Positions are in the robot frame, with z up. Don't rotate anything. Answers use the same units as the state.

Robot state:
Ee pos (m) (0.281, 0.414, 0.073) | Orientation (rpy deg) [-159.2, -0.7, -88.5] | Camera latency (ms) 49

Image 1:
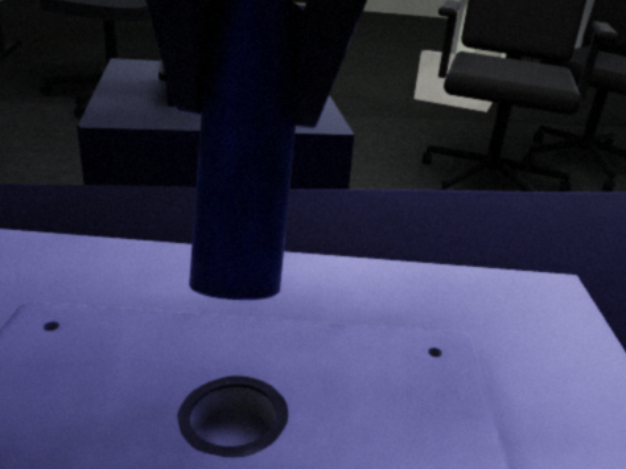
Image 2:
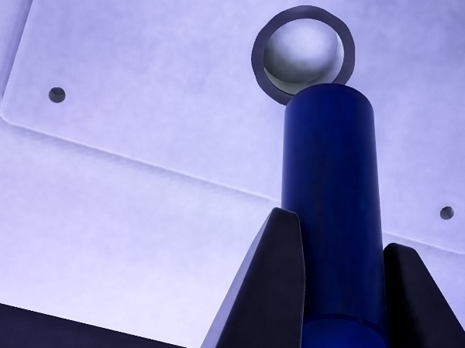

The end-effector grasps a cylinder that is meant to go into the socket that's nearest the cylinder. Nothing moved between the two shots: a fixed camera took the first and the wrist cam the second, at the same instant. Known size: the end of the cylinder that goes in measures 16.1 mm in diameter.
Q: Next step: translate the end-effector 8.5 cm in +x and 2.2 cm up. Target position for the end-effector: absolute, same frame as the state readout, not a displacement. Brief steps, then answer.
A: Now at (0.281, 0.414, 0.073)
Move by (0.085, 0.000, 0.022)
x: 0.281 + 0.085 = 0.366
y: 0.414 + 0.000 = 0.414
z: 0.073 + 0.022 = 0.095
So: (0.366, 0.414, 0.095)

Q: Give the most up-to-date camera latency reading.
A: 49 ms
